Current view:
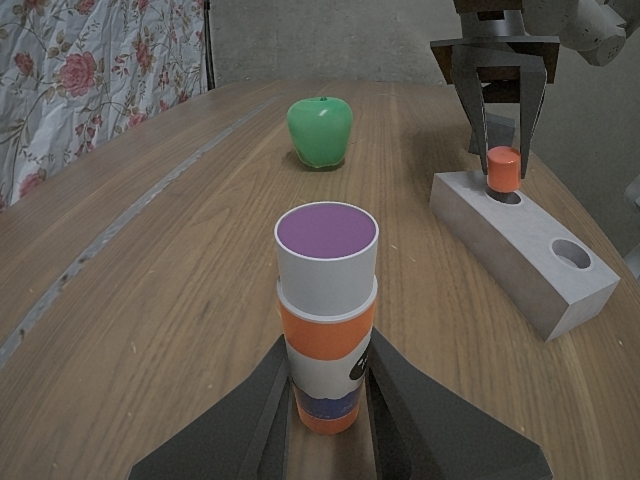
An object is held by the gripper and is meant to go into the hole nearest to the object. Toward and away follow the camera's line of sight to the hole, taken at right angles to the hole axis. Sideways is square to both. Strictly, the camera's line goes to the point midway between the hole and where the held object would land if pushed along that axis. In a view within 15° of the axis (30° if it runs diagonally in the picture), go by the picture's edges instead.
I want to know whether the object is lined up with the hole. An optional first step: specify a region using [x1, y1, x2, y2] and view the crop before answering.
[450, 120, 550, 220]
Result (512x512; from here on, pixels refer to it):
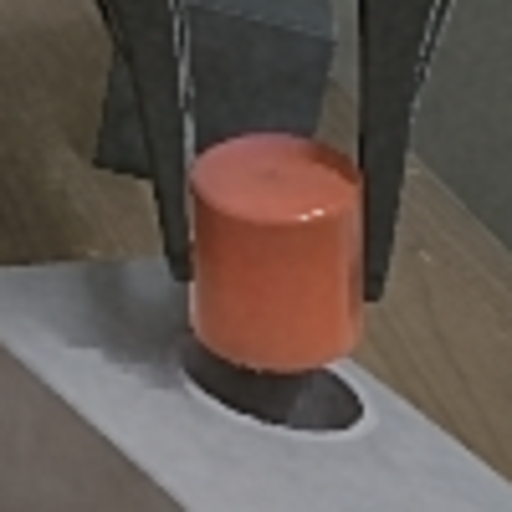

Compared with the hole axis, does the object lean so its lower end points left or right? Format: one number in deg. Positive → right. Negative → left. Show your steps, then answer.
Lower end at (277,320)
20 mm back along its center line: (277,205)
If it were straight, that would be at (307,199)
The difference has a component of 28.0 px left
At about 6.65 px/mm, that's 28.0 / 6.65 = 4.2 mm
Its back end leans asin(4.2 / 20) = 12° that way, so its lower end points right
Final answer: 12

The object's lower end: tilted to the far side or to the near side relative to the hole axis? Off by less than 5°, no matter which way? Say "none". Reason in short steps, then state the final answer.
If it were straight, the object would be seen about 69° from end-on
It's seen about 57° from end-on
Its back end leans 69 - 57 = 12° to the near side, so its lower end points to the far side
Final answer: far side

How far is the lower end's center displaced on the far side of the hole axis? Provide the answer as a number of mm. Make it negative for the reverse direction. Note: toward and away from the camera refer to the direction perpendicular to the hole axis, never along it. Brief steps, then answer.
Lower end at (277,320), hole at (272,382)
Gap along the axis ≈ 10.0 mm
Pushed straight in, it lands at (261,378)
Its miss has a component of 0.1 px to the far side
Scale that way ≈ 2.55 px/mm
Offset = 0.1 / 2.55 = 0.0 mm
Final answer: 0.0

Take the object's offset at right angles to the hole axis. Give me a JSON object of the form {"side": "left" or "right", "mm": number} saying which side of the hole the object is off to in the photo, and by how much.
{"side": "left", "mm": 1.8}

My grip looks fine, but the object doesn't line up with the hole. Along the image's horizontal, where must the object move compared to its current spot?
To the right of it.
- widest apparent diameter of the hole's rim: 190 px
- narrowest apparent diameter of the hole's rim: 77 px
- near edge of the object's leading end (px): (267,371)
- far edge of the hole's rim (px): (282,346)
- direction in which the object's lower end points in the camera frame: [0.31, 0.74, 0.60]
